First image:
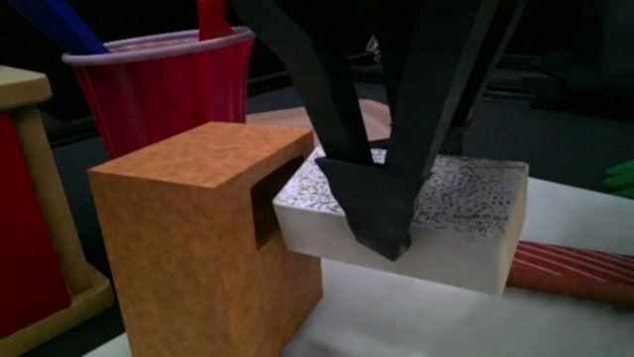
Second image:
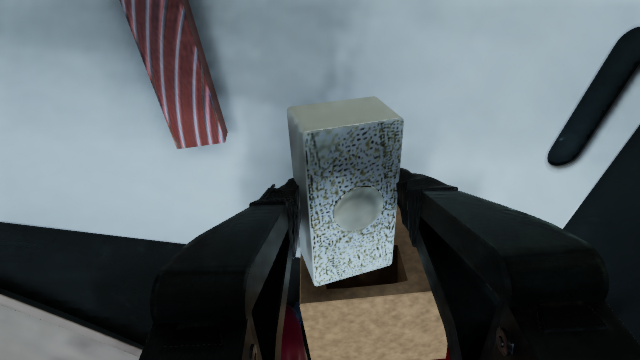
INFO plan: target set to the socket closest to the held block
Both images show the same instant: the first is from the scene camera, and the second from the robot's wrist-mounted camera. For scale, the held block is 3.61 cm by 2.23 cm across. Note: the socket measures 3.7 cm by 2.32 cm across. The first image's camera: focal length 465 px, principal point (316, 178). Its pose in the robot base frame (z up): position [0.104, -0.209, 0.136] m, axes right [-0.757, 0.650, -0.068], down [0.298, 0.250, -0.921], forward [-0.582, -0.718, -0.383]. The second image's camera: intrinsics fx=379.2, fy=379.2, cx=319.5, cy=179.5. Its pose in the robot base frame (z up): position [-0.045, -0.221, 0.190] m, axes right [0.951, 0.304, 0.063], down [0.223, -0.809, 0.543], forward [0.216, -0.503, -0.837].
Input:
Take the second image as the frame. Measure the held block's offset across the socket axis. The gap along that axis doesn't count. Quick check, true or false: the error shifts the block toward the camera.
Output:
False
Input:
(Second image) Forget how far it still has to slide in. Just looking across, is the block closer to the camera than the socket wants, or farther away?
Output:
farther away
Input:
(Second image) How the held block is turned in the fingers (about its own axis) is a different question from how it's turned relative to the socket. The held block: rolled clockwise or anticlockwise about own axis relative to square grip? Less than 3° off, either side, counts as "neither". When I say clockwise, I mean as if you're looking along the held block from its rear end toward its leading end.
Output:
anticlockwise
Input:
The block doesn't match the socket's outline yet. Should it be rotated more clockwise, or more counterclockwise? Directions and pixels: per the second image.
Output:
It should be rotated more clockwise.
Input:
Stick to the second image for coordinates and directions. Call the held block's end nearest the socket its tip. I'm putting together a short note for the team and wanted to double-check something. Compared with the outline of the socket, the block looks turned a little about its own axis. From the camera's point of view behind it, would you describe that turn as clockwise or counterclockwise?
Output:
Counterclockwise
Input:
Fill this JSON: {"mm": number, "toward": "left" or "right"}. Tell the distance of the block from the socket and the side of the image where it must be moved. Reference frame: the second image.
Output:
{"mm": 7.2, "toward": "right"}
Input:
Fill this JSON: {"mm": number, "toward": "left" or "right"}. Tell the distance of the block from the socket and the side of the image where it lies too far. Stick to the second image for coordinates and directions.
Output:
{"mm": 7.2, "toward": "left"}
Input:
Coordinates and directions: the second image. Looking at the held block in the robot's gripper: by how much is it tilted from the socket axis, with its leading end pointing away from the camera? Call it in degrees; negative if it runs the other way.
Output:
+0.9
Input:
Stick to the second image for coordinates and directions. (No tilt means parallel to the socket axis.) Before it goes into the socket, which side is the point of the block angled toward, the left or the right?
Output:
It's angled toward the left.
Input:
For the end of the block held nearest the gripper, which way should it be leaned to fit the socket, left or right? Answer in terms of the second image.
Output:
left
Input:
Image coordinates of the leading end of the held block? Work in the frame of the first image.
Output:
(302, 195)
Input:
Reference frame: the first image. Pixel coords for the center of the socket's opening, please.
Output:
(281, 198)
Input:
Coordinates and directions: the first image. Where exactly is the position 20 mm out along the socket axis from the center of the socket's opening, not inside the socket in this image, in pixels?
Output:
(333, 205)
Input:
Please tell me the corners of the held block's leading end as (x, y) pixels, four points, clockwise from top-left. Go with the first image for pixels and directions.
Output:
(318, 143), (329, 188), (285, 250), (269, 202)
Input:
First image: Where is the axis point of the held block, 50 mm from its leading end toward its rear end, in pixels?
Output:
(440, 215)
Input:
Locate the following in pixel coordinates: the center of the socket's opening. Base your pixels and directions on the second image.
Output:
(362, 266)
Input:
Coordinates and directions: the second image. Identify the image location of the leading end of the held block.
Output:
(345, 259)
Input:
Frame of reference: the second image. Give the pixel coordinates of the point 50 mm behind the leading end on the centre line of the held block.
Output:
(343, 165)
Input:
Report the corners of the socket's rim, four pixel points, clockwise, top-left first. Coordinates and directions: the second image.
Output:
(320, 252), (397, 244), (408, 282), (322, 290)
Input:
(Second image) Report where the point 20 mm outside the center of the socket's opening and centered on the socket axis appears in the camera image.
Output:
(359, 233)
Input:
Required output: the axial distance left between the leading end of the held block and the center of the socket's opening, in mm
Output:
4.6 mm
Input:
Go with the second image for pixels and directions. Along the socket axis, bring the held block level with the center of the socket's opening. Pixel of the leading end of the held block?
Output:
(346, 266)
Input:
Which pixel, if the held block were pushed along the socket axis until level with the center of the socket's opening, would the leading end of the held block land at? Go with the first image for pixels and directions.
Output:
(291, 193)
